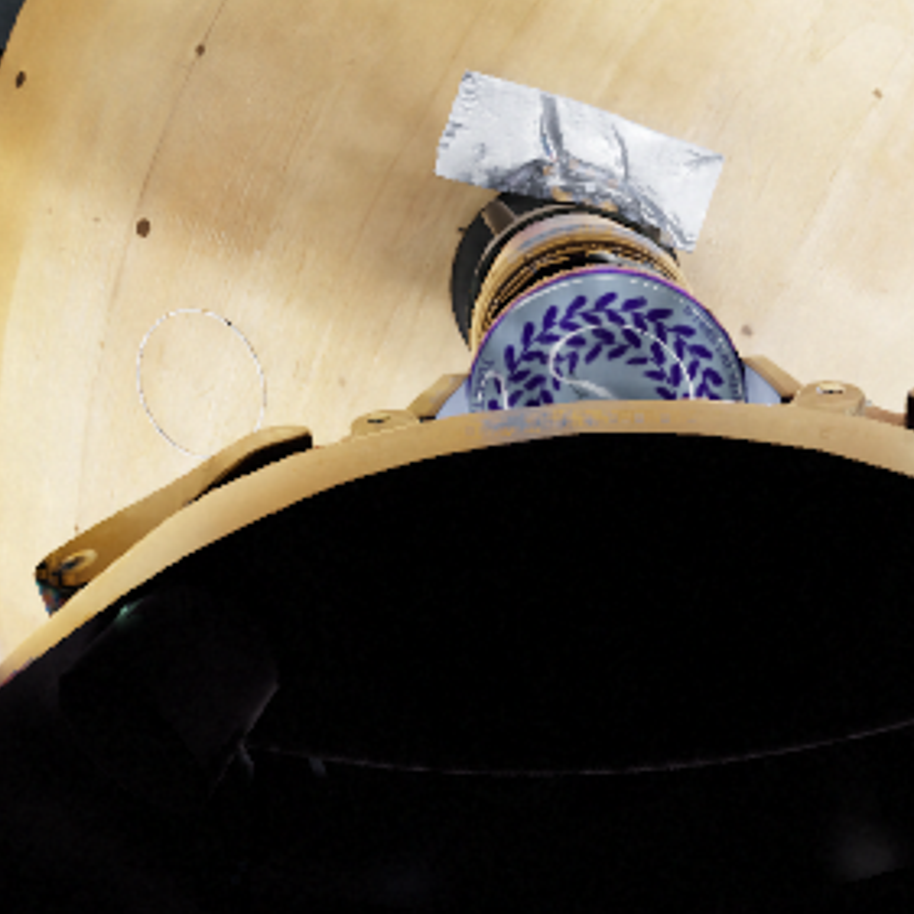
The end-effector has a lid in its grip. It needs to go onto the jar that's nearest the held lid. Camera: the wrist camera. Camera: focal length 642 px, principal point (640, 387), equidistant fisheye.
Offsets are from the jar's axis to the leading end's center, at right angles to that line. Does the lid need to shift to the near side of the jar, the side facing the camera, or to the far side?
near
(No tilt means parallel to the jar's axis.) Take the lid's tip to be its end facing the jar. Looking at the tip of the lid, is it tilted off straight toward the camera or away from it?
Away
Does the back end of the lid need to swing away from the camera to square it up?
Yes
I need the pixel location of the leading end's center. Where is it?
(606, 408)
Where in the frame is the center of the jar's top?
(597, 370)
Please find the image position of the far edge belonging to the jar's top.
(631, 471)
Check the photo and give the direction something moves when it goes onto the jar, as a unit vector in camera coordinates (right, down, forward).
[-0.16, -0.30, 0.94]
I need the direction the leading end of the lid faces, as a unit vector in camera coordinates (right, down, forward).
[-0.07, -0.16, 0.98]
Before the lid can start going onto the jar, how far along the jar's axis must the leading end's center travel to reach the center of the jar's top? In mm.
Can't tell exactly from this far: about 12 to 29 mm. A closer look would help.
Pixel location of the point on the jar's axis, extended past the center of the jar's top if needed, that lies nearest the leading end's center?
(603, 389)
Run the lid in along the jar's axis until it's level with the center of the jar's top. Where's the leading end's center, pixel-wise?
(600, 388)
